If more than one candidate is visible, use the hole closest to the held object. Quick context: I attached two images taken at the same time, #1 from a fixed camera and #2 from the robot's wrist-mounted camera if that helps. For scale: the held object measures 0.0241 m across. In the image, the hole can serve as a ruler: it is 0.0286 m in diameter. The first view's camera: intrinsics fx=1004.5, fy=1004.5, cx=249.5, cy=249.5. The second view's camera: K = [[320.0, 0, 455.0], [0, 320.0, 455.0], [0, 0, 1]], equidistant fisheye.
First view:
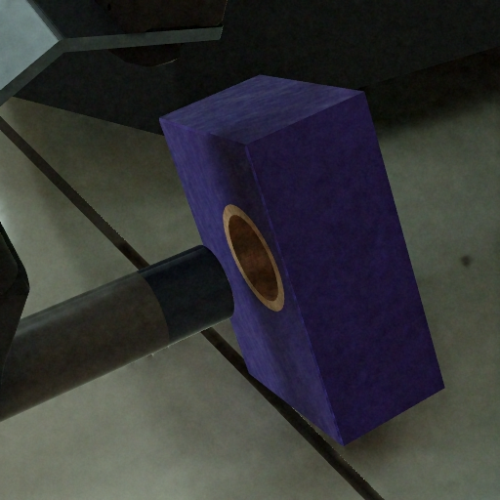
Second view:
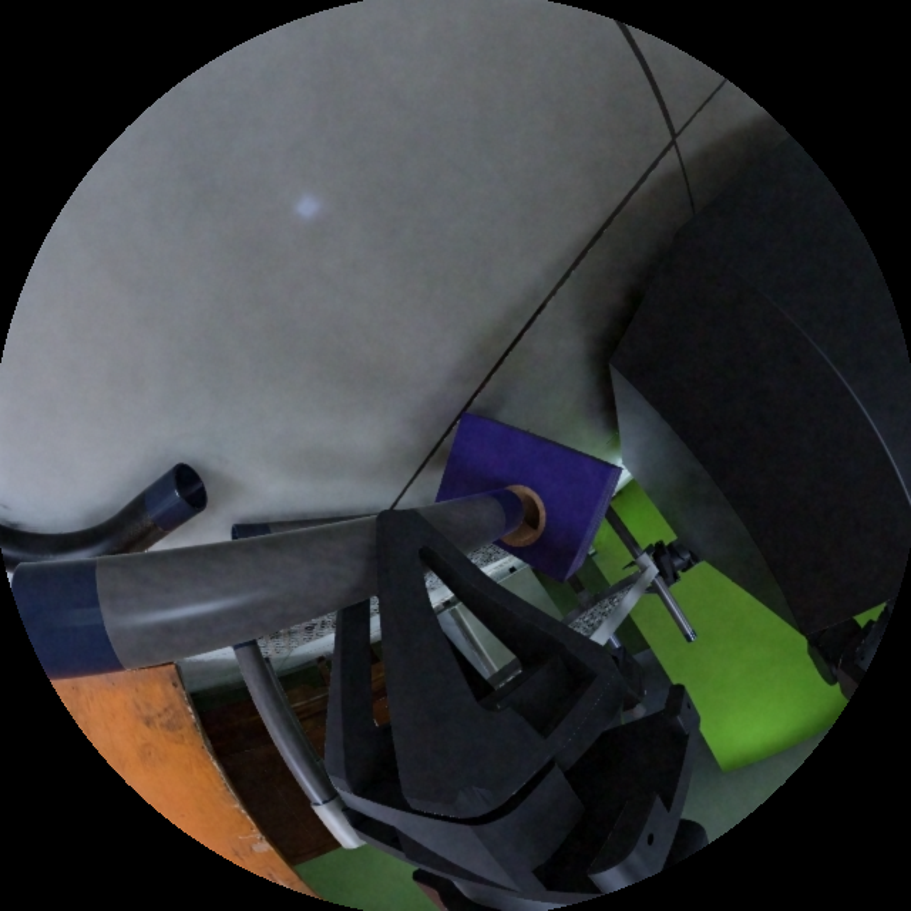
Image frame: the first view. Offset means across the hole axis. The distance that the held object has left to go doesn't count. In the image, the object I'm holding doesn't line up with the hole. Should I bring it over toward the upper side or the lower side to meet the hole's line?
upper
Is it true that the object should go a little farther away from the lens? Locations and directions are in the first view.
No
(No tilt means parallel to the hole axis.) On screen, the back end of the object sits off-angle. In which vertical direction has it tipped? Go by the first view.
Up
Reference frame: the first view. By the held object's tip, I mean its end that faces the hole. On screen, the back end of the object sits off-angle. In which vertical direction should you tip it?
Down
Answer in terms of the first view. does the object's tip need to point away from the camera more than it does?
no
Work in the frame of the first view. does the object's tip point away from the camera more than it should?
yes
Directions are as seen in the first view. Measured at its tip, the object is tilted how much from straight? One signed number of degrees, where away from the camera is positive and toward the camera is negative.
+4°
